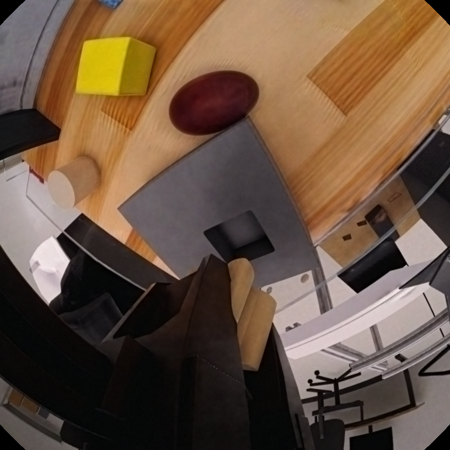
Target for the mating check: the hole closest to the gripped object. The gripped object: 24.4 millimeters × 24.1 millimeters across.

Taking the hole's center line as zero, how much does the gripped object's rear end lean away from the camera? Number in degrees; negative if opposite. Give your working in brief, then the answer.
Leading end at (233, 287)
10 mm back along its center line: (223, 310)
If it were straight, that would be at (229, 311)
The difference has a component of 1.2 px away from the camera
At about 1.66 px/mm, that's 1.2 / 1.66 = 0.7 mm
Its rear end leans asin(0.7 / 10) = 4° that way, so its leading end points toward the camera
Answer: 4

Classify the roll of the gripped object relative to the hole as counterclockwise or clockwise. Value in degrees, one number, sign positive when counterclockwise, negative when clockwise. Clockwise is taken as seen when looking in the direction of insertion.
1

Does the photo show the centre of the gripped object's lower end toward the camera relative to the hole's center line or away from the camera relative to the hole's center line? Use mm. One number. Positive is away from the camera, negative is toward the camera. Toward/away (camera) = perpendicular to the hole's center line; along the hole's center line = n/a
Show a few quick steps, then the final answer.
Leading end at (233, 287), hole at (239, 241)
Gap along the axis ≈ 31.6 mm
Pushed straight in, it lands at (240, 235)
Its miss has a component of 6.8 px toward the camera
Scale that way ≈ 1.7 px/mm
Offset = 6.8 / 1.7 = 4.0 mm
Answer: -4.0

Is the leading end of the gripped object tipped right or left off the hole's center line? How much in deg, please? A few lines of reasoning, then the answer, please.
Leading end at (233, 287)
10 mm back along its center line: (223, 310)
If it were straight, that would be at (229, 311)
The difference has a component of 6.6 px left
At about 3.14 px/mm, that's 6.6 / 3.14 = 2.1 mm
Its rear end leans asin(2.1 / 10) = 12° that way, so its leading end points right
Answer: right, 12 degrees

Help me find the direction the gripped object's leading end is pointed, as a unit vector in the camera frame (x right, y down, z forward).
[0.34, -0.56, 0.75]
